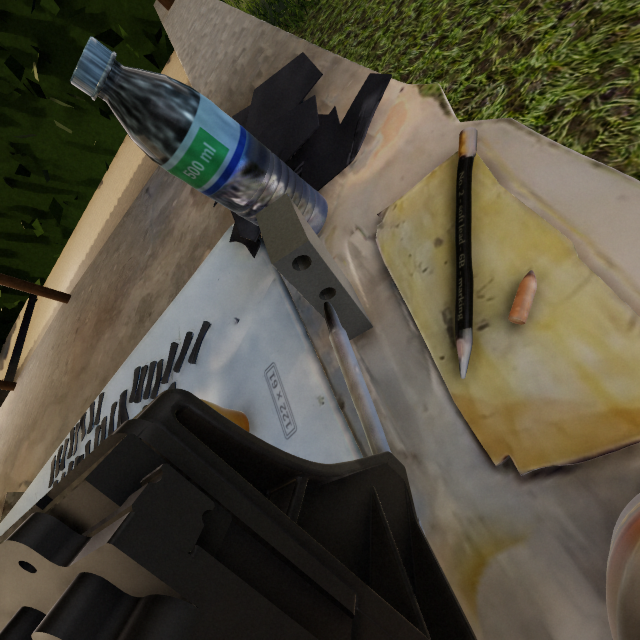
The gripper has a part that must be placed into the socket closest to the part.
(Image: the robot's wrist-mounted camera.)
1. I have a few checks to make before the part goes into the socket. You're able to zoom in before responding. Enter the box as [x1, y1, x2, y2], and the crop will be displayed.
[270, 270, 370, 370]
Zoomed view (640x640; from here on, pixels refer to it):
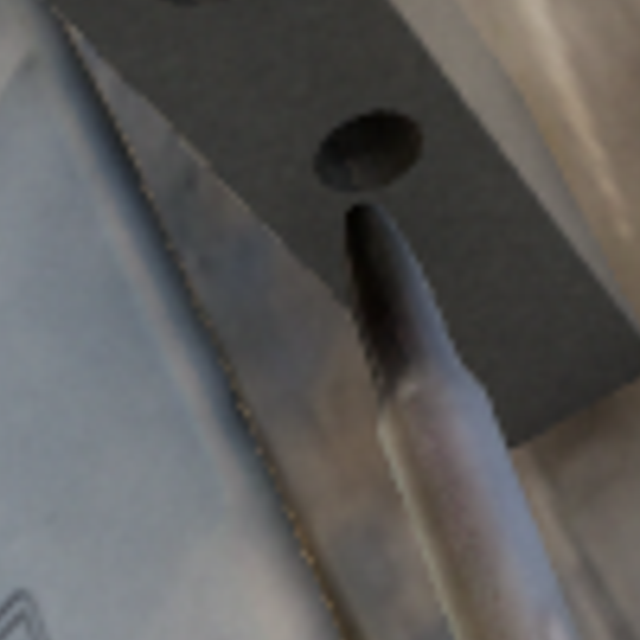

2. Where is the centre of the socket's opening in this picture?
x=368, y=153

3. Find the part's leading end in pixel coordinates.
x=361, y=210

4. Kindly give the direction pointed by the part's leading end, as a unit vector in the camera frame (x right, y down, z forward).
[-0.26, -0.80, 0.54]

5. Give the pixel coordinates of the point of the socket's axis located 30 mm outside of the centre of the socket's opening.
x=473, y=386

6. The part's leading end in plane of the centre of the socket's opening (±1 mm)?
No

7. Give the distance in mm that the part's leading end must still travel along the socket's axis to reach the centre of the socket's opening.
8.4 mm

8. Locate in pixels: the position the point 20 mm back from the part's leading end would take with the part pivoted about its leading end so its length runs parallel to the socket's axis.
x=431, y=370

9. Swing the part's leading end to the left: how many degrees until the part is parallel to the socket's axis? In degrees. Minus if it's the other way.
3

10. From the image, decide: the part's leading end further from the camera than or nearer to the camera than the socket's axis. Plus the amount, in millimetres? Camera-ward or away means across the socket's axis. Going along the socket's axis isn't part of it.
2.6 mm nearer

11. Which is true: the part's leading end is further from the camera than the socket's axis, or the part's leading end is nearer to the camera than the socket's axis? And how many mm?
2.6 mm nearer

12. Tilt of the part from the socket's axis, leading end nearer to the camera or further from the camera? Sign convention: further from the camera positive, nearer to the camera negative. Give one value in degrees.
-4

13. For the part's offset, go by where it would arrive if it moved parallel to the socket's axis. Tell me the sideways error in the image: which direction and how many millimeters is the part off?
Left, 2.8 mm

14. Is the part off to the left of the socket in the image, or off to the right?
It's off to the left.
